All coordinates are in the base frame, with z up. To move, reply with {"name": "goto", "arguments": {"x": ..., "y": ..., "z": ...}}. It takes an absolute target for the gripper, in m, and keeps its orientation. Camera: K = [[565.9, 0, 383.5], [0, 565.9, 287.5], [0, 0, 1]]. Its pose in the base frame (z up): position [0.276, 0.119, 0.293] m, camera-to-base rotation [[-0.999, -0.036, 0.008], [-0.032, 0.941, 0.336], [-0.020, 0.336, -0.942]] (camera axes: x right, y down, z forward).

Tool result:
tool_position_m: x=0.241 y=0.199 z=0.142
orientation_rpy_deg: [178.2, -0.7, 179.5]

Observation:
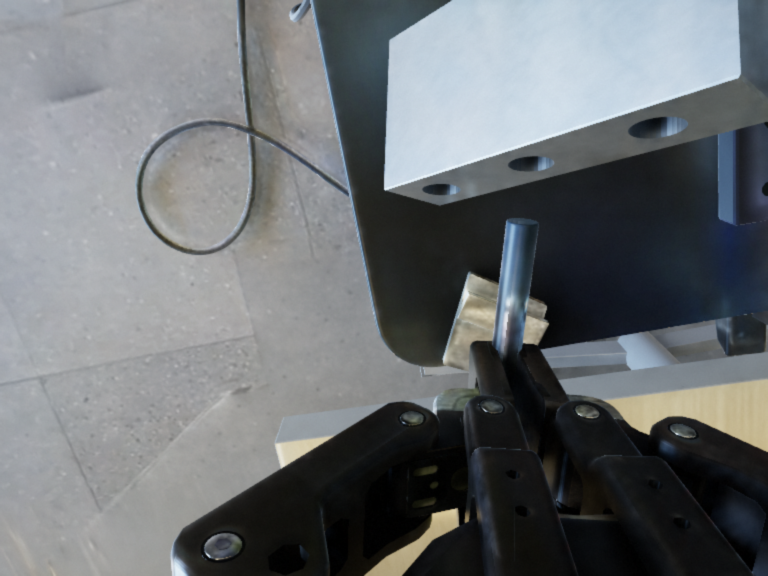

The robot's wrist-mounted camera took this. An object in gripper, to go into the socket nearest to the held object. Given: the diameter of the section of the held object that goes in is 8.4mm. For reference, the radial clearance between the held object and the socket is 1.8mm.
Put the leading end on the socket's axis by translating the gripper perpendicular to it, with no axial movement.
{"name": "goto", "arguments": {"x": 0.239, "y": 0.200, "z": 0.141}}
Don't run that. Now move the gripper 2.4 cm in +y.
{"name": "goto", "arguments": {"x": 0.241, "y": 0.223, "z": 0.142}}
